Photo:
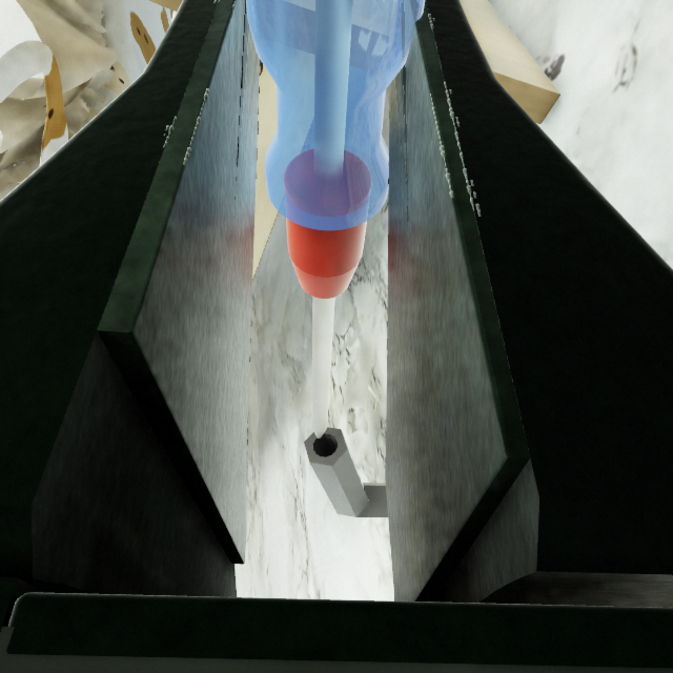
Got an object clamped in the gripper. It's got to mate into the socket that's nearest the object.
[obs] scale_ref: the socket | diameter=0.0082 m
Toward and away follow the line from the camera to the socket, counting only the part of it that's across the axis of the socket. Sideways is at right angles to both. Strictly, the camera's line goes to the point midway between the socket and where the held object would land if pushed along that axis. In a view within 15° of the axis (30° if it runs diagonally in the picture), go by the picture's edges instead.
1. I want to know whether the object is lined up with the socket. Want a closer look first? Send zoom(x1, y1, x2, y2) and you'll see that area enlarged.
zoom(250, 380, 360, 490)
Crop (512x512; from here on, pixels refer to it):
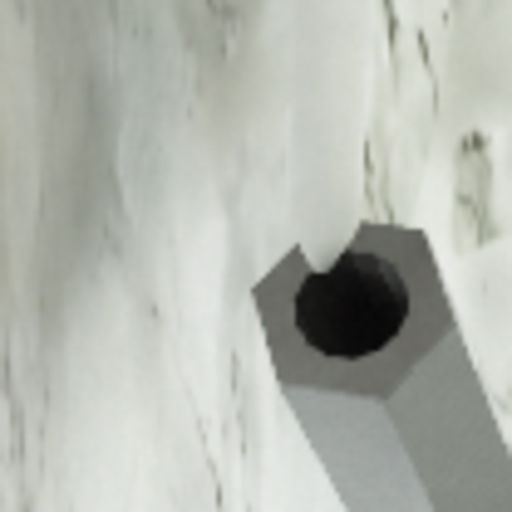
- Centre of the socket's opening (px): (351, 304)
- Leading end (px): (321, 263)
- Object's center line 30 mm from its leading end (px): (328, 68)
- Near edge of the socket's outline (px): (374, 352)
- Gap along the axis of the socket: 7.3 mm
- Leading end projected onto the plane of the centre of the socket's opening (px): (343, 308)
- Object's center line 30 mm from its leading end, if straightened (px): (217, 45)

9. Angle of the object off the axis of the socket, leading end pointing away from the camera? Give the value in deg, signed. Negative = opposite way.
+8.2

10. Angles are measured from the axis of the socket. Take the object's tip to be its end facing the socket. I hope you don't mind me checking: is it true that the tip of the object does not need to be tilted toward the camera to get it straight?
No

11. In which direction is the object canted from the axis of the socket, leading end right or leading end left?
Left

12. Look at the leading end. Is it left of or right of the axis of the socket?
Left

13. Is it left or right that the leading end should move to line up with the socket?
Right
